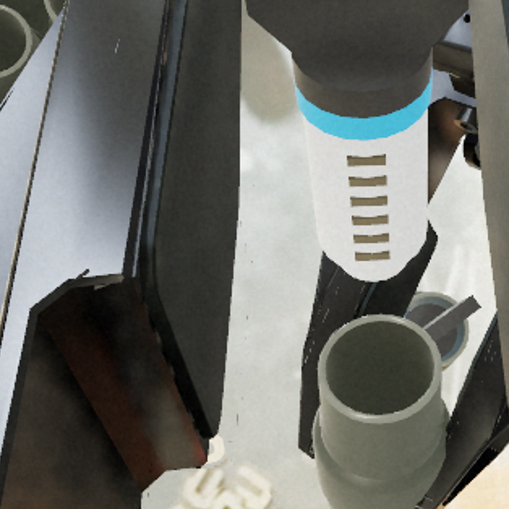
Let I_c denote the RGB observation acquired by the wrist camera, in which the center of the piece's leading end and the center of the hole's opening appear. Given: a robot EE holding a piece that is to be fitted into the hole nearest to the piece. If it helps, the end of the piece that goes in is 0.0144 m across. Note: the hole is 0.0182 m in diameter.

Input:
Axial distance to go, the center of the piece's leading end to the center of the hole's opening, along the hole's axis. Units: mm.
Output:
39 mm
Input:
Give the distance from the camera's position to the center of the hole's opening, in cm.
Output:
18.4 cm
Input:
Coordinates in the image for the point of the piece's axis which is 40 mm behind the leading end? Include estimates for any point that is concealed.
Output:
(360, 28)
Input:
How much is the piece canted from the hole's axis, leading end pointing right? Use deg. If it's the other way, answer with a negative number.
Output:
0
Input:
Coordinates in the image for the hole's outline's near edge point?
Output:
(382, 414)
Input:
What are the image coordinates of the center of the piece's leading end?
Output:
(373, 251)
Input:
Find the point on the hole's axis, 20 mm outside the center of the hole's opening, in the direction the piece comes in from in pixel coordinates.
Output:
(376, 297)
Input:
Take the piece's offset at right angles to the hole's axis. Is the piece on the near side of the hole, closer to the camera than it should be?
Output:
Yes
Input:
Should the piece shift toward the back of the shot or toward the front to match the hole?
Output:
Toward the back
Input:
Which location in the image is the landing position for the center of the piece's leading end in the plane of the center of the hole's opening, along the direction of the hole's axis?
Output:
(381, 394)
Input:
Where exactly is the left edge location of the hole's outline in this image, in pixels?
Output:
(324, 368)
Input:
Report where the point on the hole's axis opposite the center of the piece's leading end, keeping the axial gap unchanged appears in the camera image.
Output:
(372, 219)
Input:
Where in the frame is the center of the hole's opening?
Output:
(380, 364)
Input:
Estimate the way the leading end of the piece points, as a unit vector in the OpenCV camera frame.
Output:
[-0.04, 0.65, 0.76]
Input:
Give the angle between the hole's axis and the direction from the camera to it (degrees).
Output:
31°
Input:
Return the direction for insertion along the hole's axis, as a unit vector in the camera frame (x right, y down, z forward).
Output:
[-0.05, 0.64, 0.77]
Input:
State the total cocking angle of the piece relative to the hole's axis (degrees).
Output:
1°
